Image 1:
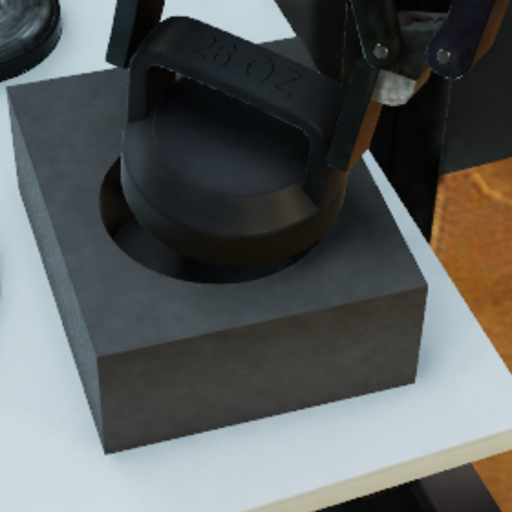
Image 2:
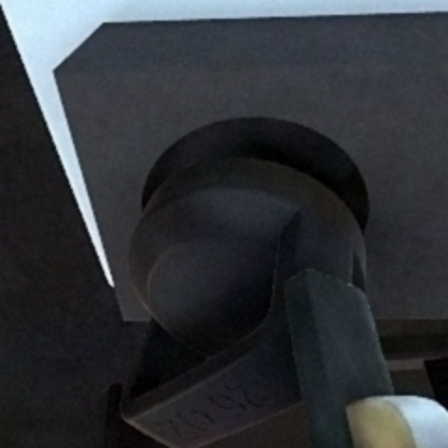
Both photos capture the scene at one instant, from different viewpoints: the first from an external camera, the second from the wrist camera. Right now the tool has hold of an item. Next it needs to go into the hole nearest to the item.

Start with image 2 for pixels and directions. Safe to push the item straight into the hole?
No. Tilt the item's back end 8° to the right, pivoting on its leading end. Shift the item 6 mm toward the viewer. Then guide it straight in.
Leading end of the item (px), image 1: [234, 177]
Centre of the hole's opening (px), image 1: [216, 199]
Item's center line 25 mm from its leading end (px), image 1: [238, 128]
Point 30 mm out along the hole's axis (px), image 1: [216, 133]
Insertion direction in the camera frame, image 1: [-0.06, 0.64, 0.77]
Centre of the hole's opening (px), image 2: [254, 216]
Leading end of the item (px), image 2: [250, 249]
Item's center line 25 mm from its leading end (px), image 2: [236, 309]
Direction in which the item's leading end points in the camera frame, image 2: [0.16, -0.54, 0.83]
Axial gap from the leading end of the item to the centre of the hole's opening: 10 mm
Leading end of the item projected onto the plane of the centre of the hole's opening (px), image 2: [251, 229]
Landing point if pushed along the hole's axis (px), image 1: [233, 199]

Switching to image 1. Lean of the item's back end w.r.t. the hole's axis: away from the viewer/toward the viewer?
Toward
